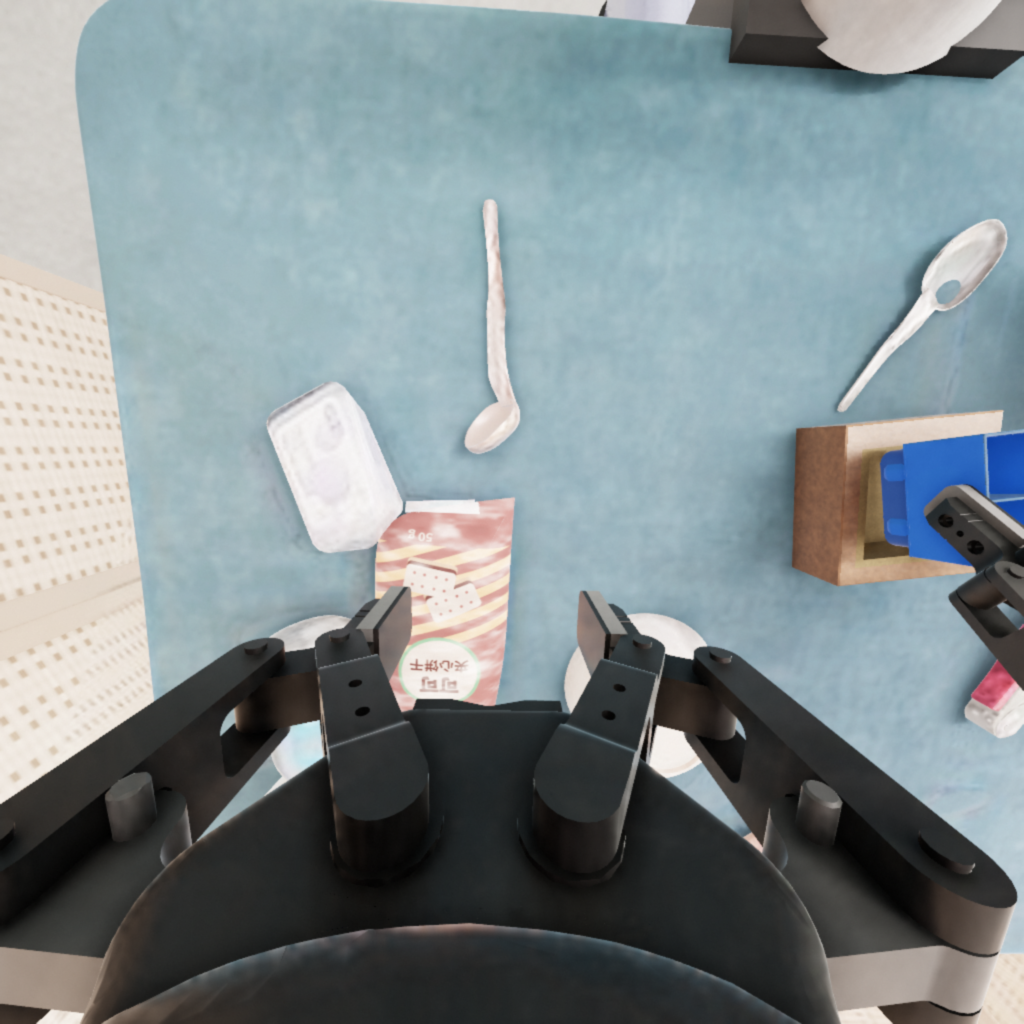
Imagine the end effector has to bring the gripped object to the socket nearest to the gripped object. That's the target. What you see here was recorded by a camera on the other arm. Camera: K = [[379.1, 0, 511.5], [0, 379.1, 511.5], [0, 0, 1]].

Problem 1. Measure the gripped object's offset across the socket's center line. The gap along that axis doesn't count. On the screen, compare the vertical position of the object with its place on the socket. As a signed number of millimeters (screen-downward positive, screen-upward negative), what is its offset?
-6.9 mm
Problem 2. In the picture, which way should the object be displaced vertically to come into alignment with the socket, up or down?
Down
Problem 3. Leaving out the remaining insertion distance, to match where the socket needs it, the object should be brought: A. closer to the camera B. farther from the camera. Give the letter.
B
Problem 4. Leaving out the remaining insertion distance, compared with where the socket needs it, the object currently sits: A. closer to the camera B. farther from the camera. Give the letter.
A
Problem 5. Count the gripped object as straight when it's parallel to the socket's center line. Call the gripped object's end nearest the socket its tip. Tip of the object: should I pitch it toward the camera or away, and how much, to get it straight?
Toward, 3°
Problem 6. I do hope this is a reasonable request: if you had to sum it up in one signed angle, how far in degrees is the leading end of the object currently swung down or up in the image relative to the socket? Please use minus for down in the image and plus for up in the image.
-7°
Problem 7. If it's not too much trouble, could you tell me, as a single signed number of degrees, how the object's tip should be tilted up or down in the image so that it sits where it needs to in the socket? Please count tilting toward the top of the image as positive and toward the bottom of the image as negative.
+7°
